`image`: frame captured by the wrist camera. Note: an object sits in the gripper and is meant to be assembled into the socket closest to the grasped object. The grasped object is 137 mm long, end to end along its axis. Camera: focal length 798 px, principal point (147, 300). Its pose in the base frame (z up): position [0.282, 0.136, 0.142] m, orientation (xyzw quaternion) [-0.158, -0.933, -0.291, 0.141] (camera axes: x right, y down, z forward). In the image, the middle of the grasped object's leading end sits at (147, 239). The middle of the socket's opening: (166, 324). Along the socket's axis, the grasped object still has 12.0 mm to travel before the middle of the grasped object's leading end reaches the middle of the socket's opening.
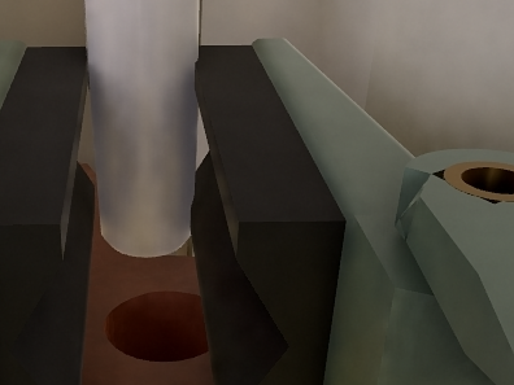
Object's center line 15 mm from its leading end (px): (144, 131)
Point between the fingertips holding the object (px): (140, 135)
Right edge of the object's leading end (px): (192, 238)
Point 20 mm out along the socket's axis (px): (164, 192)
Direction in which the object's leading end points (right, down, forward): [0.02, 0.84, 0.54]
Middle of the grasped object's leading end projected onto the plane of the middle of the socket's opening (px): (149, 314)
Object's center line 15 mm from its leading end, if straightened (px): (143, 131)
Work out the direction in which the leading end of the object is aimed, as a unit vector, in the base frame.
[0.21, 0.98, 0.00]
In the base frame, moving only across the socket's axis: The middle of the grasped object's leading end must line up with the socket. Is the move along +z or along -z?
+z
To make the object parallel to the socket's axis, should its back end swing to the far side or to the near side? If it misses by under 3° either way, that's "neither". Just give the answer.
neither
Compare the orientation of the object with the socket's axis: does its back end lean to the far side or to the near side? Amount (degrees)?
0°
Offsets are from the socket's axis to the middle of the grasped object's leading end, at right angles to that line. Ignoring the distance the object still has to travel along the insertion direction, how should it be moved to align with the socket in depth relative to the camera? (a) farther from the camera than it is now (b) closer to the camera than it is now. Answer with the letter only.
b
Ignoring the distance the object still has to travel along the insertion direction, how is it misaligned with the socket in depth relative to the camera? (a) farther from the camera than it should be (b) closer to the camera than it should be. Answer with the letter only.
a
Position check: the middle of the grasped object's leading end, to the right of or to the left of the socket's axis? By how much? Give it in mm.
2.3 mm left
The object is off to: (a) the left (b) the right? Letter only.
a
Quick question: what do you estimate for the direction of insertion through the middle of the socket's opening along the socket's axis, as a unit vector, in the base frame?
[0.20, 0.98, 0.00]
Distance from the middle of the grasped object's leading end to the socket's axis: 3.6 mm
